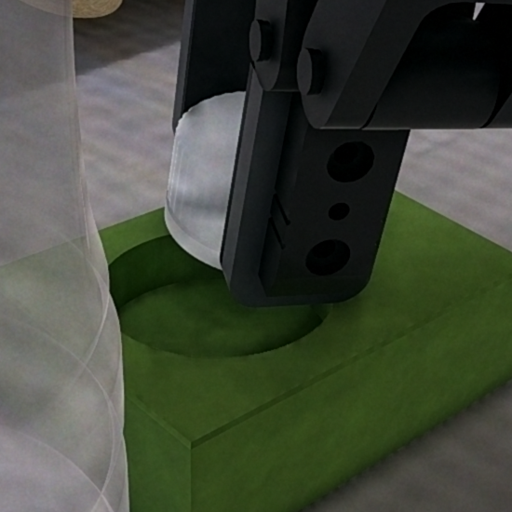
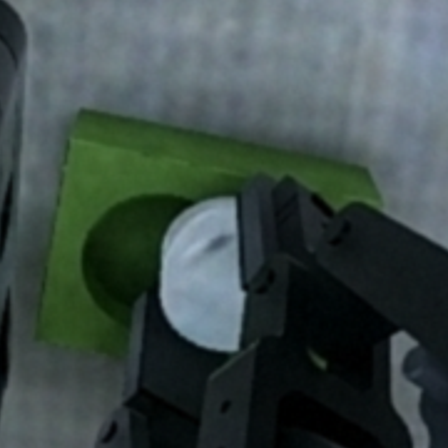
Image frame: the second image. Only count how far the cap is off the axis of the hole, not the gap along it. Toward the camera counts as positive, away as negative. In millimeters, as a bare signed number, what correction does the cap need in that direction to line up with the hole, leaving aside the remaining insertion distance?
-4.3

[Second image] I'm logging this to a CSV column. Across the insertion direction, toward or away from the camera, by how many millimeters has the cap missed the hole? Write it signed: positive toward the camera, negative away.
4.3

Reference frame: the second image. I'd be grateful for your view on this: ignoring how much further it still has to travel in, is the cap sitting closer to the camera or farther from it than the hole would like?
closer

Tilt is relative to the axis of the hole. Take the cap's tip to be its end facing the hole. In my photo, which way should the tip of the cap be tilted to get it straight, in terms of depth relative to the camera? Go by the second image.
Away from the camera

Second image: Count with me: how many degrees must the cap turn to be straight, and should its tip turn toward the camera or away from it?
8 degrees, away from the camera.

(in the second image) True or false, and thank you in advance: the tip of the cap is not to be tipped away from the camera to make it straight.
False

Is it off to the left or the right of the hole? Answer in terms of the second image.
right

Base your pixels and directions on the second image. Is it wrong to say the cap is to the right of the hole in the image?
No

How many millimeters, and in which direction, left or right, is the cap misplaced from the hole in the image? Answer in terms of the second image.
16.1 mm, right
